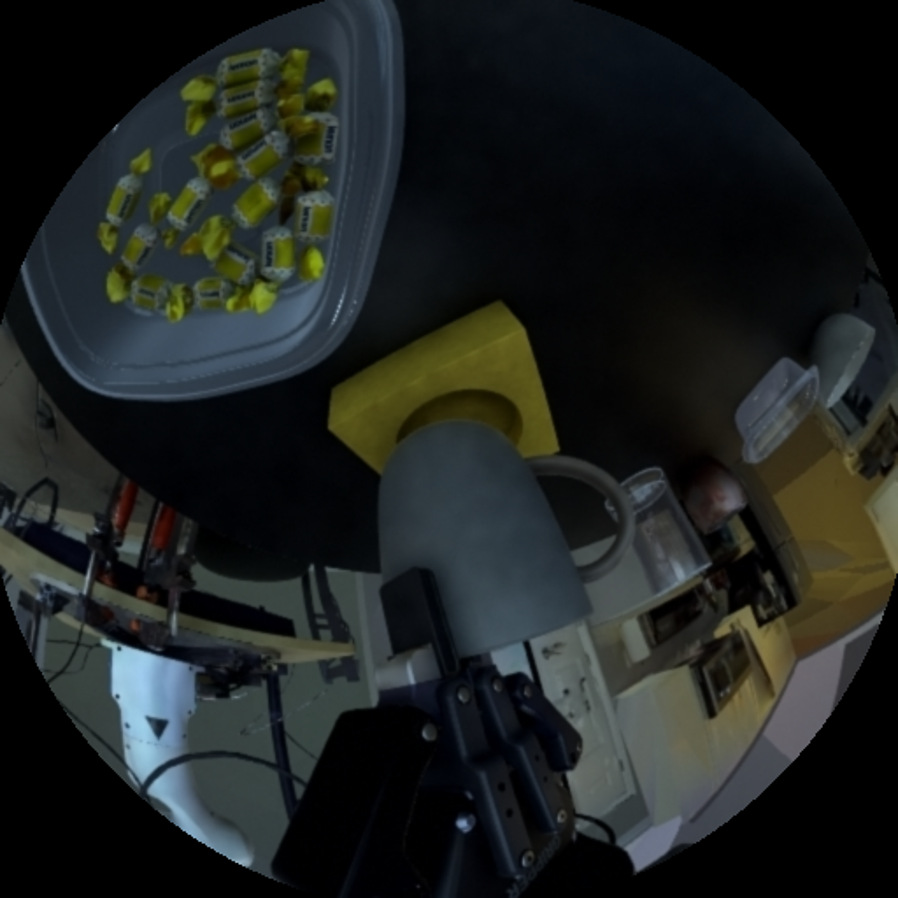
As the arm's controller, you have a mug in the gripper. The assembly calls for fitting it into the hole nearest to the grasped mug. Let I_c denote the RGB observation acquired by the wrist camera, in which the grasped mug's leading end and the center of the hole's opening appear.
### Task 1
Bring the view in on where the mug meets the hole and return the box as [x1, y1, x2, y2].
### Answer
[110, 220, 560, 670]
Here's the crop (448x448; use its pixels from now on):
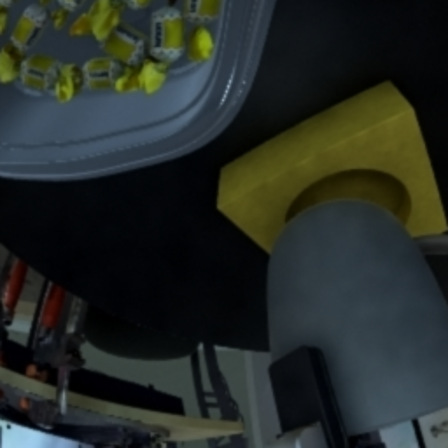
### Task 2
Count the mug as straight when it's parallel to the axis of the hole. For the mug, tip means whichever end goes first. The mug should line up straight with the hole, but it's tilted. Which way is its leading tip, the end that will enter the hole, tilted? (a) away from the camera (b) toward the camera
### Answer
b
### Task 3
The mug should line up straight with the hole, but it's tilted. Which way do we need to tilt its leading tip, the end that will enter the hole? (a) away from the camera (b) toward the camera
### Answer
a
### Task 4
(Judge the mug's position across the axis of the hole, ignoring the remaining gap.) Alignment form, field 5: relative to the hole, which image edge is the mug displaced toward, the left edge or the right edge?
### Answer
Left edge
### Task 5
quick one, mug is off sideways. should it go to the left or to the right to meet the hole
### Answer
to the right
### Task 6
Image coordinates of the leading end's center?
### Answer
(334, 237)
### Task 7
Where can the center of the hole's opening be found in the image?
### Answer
(350, 221)
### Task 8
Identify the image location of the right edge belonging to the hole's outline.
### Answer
(412, 203)
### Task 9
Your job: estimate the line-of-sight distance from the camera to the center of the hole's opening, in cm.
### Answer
19.4 cm
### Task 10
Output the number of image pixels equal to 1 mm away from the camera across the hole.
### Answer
1.1
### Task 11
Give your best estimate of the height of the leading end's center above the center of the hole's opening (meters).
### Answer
0.0118
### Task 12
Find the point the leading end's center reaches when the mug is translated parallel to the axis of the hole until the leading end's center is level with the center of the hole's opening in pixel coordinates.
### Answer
(330, 222)
